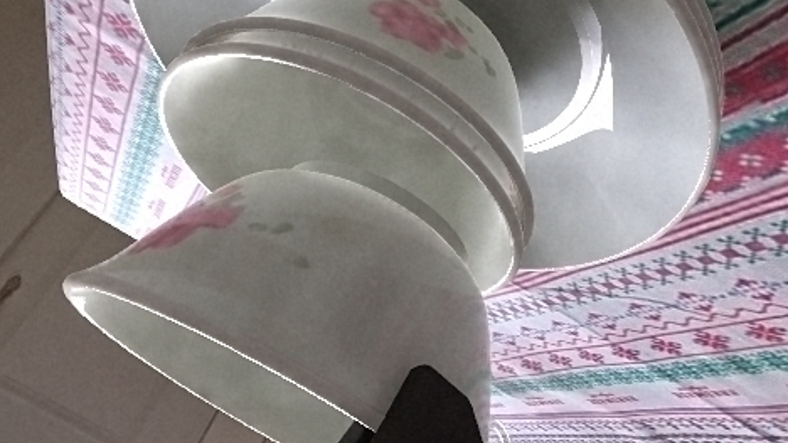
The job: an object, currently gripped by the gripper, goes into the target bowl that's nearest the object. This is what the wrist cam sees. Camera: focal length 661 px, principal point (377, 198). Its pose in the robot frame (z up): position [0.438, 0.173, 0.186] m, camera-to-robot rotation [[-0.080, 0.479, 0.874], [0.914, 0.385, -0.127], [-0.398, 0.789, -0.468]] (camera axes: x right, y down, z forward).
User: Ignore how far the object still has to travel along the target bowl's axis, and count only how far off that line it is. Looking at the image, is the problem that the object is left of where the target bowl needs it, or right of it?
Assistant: It's right of it.

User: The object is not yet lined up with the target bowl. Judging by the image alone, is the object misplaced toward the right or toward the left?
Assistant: Toward the right

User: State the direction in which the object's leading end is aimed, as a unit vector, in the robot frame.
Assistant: [-0.02, 0.05, -1.00]

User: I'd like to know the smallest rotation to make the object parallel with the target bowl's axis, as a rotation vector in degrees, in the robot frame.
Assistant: [-3, -1, 0]

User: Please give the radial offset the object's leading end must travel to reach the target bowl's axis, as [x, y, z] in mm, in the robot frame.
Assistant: [2.7, -15.2, 0.0]

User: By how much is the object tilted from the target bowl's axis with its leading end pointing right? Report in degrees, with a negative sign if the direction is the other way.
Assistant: +2

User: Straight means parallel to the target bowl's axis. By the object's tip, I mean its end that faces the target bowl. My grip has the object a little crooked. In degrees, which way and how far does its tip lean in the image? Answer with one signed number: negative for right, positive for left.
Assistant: -2°

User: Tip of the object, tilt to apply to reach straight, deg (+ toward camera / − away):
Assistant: -2°

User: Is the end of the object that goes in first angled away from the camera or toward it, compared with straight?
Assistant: toward

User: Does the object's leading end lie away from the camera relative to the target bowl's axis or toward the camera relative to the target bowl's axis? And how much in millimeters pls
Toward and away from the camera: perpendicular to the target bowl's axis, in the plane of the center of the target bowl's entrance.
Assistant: Toward, 5 mm
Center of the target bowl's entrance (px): (329, 197)
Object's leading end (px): (374, 226)
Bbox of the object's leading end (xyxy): [287, 160, 468, 283]
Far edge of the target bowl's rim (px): (303, 258)
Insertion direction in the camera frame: [0.40, -0.79, 0.47]
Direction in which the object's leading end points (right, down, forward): [0.44, -0.78, 0.45]
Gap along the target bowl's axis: 4 mm
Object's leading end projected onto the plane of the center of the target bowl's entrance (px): (380, 214)
